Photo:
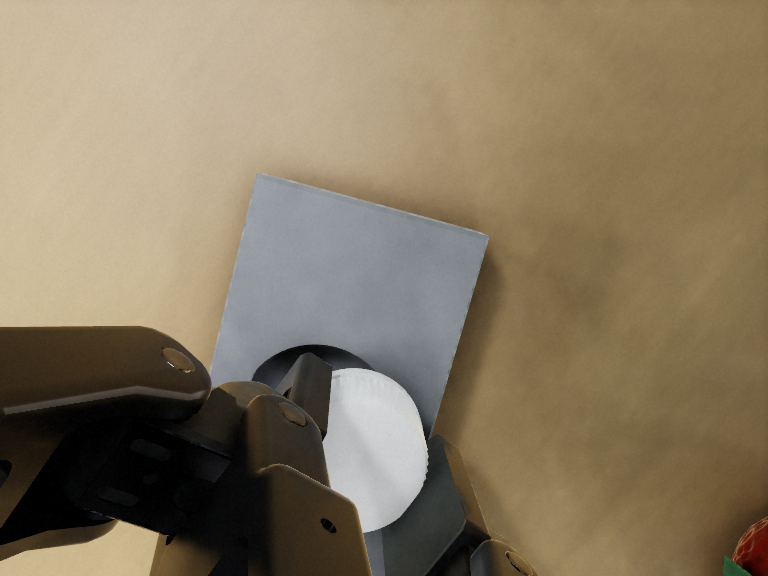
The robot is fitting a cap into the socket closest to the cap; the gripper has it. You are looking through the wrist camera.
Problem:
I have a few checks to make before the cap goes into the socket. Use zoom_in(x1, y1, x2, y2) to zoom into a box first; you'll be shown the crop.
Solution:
zoom_in(80, 136, 520, 576)
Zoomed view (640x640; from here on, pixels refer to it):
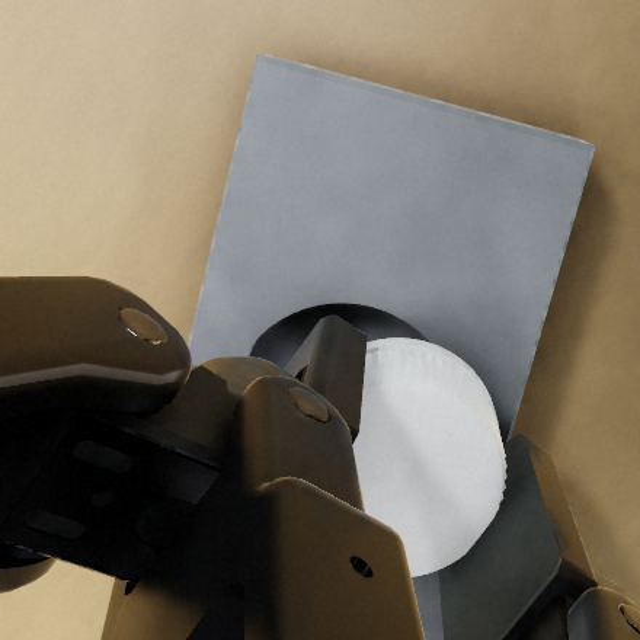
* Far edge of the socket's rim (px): (316, 522)
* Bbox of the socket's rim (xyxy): [228, 303, 459, 526]
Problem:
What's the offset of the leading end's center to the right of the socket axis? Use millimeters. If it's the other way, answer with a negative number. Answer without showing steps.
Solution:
8.8
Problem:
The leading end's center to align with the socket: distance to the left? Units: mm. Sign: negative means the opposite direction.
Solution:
8.8
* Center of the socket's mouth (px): (343, 416)
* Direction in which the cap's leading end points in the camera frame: [-0.06, -0.18, 0.98]
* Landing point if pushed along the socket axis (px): (397, 429)
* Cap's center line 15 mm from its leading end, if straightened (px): (390, 472)
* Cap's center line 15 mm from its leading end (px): (398, 476)
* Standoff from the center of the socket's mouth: 1.8 mm
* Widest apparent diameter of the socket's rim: 232 px
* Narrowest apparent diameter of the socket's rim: 221 px
